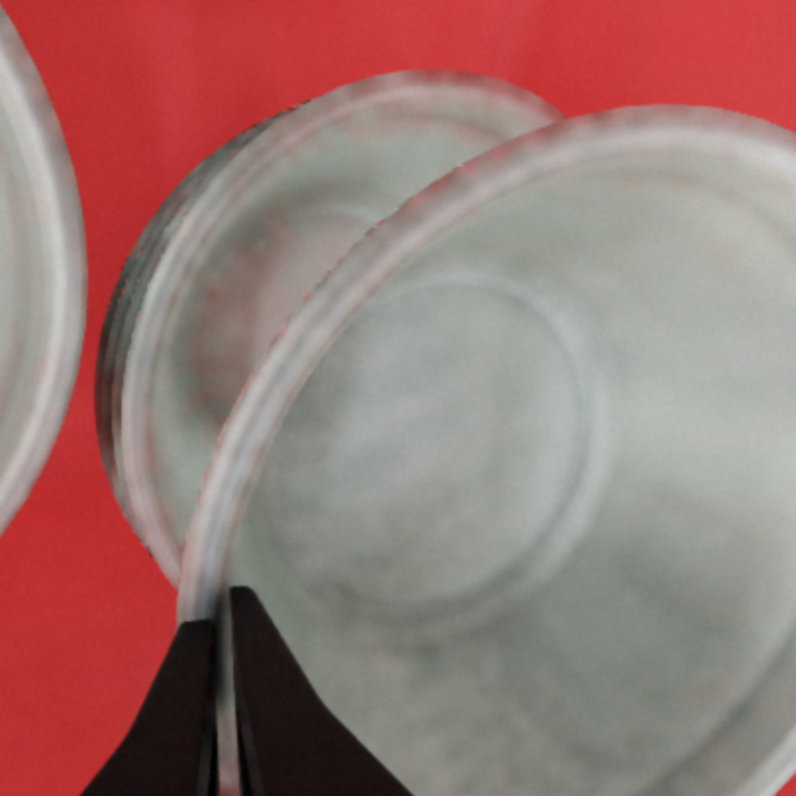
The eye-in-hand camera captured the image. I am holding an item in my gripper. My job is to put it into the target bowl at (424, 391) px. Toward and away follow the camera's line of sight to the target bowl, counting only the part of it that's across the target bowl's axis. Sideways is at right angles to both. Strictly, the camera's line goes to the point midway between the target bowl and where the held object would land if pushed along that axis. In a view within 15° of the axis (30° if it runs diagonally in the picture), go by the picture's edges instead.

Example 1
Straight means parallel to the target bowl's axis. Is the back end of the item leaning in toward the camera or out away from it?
toward
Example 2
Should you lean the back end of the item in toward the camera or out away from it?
away
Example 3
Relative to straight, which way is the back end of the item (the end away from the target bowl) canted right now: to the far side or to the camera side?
Camera side
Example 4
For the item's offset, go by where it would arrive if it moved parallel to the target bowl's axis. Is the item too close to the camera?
No.
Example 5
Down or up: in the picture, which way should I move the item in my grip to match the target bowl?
up
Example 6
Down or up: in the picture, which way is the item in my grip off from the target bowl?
down
